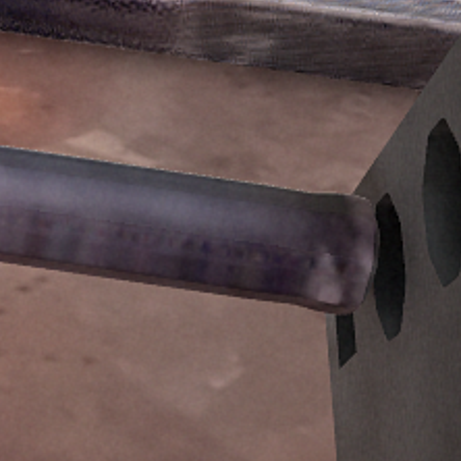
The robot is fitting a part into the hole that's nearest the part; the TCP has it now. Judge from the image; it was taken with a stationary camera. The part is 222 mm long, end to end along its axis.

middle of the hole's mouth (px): (387, 267)
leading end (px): (368, 258)
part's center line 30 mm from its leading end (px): (92, 217)
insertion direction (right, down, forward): [1.00, -0.03, -0.01]
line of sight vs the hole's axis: 77.2°
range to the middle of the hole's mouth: 20.7 cm
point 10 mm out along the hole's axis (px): (296, 269)
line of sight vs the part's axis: 77.0°
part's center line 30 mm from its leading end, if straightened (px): (89, 265)
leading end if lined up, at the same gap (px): (358, 267)
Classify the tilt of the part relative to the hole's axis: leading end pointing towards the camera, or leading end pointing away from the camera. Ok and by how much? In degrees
away, 1.0°
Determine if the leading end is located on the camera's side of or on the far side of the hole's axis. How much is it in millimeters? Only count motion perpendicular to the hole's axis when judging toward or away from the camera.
camera's side, 6 mm
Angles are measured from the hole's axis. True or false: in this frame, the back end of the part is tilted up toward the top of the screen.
True
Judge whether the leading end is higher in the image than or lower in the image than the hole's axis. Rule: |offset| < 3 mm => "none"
none
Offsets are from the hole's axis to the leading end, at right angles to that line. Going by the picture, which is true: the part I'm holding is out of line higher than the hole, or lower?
higher
